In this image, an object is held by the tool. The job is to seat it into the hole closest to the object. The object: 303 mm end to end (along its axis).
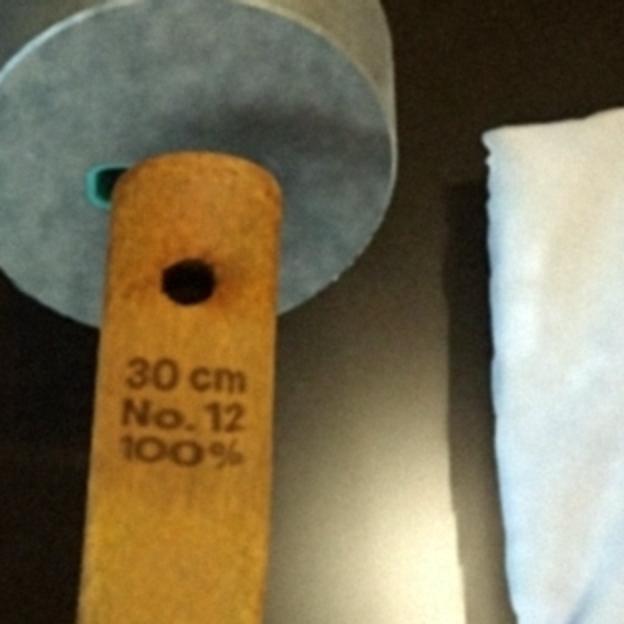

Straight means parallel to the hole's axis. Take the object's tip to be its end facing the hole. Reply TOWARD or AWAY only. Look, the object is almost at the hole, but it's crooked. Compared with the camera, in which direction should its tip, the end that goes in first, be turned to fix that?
AWAY
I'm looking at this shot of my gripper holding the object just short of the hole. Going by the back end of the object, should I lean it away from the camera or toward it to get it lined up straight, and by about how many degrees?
Toward the camera, 7°
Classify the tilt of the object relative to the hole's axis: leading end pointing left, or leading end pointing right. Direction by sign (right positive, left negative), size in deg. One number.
1
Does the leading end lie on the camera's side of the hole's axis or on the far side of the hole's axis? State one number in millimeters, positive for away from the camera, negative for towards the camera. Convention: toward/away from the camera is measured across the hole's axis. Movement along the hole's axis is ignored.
-11.5
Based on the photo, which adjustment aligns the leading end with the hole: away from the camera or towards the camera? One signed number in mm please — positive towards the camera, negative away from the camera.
-11.5
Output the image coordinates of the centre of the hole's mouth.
(174, 190)
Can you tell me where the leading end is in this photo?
(197, 169)
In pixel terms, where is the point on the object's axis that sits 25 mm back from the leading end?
(187, 329)
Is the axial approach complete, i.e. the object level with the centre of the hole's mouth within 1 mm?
no
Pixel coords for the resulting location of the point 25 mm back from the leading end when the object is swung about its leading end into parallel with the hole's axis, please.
(191, 313)
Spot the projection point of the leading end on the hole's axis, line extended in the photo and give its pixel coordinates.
(172, 235)
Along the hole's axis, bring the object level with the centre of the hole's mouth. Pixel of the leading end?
(199, 123)
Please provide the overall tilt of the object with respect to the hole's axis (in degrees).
7
